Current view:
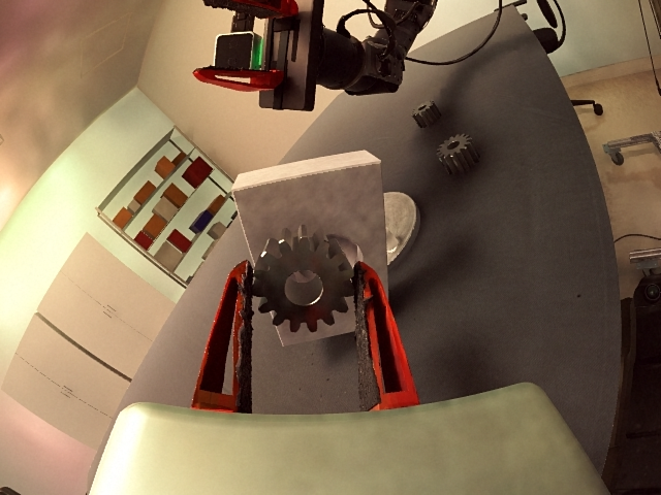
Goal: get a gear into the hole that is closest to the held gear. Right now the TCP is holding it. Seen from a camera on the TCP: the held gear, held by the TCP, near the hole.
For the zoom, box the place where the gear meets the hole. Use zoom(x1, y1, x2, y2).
zoom(150, 100, 390, 340)
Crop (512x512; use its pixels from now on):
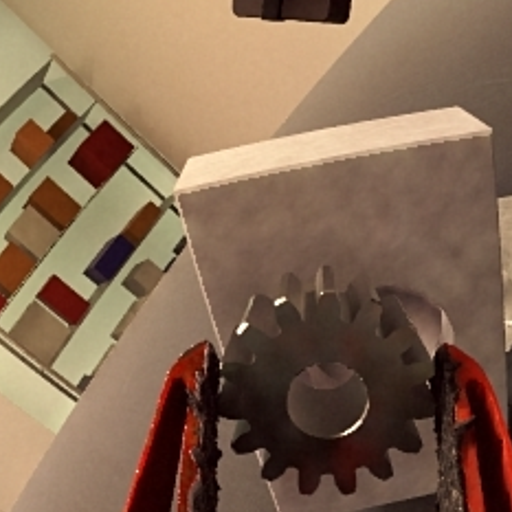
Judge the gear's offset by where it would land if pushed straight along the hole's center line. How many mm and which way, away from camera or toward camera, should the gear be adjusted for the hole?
28.2 mm away from the camera.
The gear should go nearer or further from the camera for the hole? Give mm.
Further, 28.2 mm.
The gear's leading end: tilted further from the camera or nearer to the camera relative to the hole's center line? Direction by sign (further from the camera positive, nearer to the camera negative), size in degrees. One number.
15
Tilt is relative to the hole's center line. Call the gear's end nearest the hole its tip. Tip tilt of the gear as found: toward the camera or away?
As found, the tip is tilted 15° away from the camera.
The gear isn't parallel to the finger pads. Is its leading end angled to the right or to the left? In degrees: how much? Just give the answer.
0°
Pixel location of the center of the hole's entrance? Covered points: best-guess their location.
(381, 353)
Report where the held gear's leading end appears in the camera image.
(324, 358)
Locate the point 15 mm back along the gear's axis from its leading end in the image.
(326, 382)
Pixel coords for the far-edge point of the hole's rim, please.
(393, 411)
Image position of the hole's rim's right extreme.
(454, 336)
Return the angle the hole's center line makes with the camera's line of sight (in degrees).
34
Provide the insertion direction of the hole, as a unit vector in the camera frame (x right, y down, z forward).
[-0.17, -0.48, 0.86]
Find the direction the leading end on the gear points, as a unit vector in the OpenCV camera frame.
[-0.11, -0.26, 0.96]
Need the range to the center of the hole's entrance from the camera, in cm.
18.8 cm
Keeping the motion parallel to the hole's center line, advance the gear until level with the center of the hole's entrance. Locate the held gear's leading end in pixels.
(313, 283)
